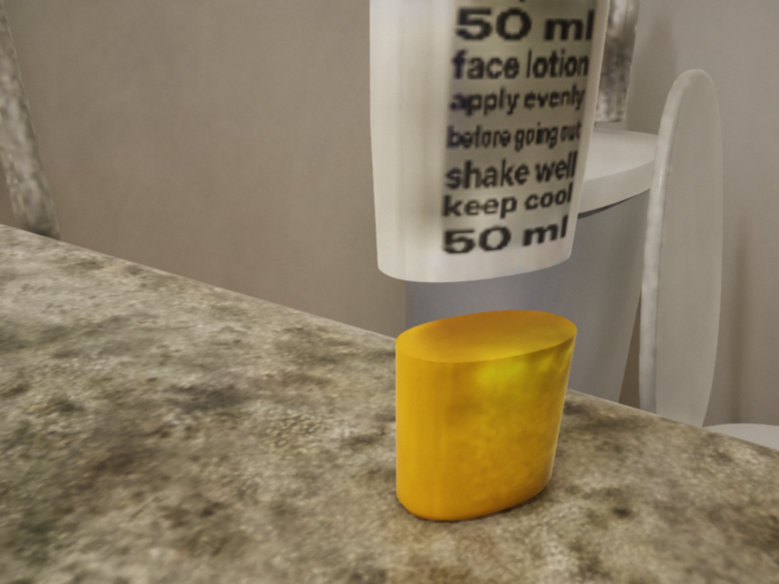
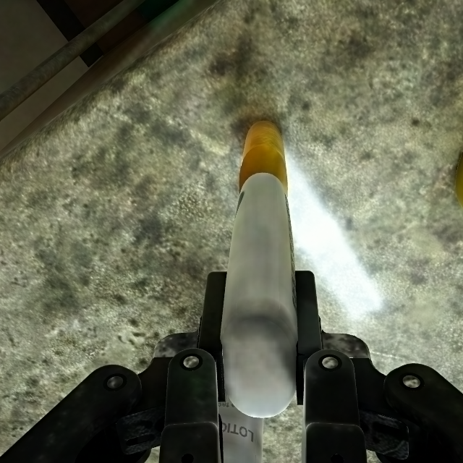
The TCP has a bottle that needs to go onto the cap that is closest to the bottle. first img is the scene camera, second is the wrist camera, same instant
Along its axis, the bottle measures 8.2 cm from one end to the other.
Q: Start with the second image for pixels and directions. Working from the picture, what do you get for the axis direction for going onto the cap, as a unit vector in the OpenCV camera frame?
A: [0.06, -0.51, 0.86]
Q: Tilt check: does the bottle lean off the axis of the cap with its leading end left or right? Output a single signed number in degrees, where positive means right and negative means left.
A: 0
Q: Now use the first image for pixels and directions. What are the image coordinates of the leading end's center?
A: (477, 258)
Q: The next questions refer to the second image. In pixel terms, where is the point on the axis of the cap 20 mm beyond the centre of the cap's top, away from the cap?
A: (262, 212)
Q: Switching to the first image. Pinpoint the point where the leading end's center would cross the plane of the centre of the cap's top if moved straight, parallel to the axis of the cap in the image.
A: (471, 337)
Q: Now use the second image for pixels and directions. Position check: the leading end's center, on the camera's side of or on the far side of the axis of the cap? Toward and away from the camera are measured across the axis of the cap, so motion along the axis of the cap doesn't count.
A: Far side
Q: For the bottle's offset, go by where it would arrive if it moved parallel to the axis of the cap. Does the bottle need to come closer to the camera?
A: Yes.
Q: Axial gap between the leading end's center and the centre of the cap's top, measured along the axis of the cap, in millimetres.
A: 15.9 mm
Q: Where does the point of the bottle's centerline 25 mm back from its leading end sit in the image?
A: (262, 252)
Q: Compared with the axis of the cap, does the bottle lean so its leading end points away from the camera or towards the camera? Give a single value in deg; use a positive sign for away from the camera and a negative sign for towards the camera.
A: -1
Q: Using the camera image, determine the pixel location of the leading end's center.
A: (263, 216)
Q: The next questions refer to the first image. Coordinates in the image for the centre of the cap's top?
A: (489, 333)
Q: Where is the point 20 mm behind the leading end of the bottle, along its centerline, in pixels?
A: (484, 149)
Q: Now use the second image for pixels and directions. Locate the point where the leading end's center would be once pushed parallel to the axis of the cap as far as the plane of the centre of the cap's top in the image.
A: (264, 198)
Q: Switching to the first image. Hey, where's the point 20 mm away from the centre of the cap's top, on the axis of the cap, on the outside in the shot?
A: (497, 234)
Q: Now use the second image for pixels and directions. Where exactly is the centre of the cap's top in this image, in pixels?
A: (263, 189)
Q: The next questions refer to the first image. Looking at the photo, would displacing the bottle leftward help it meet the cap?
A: No
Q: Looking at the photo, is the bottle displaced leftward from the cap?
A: Yes
